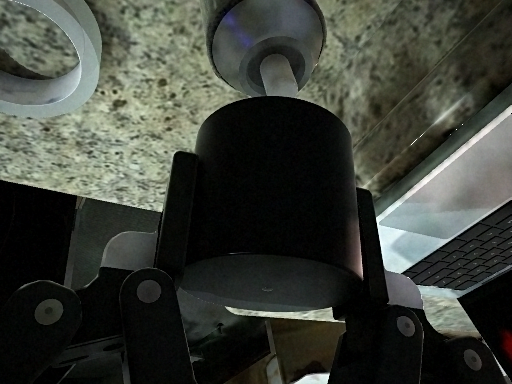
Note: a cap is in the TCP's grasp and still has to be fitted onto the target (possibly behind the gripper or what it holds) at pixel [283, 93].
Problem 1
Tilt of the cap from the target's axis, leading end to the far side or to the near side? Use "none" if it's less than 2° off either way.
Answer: Near side

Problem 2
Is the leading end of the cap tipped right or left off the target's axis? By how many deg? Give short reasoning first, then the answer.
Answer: Leading end at (273, 150)
30 mm back along its center line: (269, 232)
If it were straight, that would be at (293, 224)
The difference has a component of 25.6 px left
At about 3.42 px/mm, that's 25.6 / 3.42 = 7.5 mm
Its rear end leans asin(7.5 / 30) = 14° that way, so its leading end points right
So: Right, 14°

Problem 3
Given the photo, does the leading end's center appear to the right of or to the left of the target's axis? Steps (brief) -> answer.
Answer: Leading end at (273, 150), target at (283, 93)
Gap along the axis ≈ 27.0 mm
Pushed straight on, it lands at (259, 99)
Its miss has a component of 24.1 px left
Scale that way ≈ 2.68 px/mm
Offset = 24.1 / 2.68 = 9.0 mm
So: Left
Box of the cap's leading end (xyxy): [196, 95, 352, 190]
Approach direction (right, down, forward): [-0.16, -0.77, 0.62]
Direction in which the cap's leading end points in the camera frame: [0.06, -0.86, 0.51]
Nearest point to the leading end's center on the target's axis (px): (299, 143)
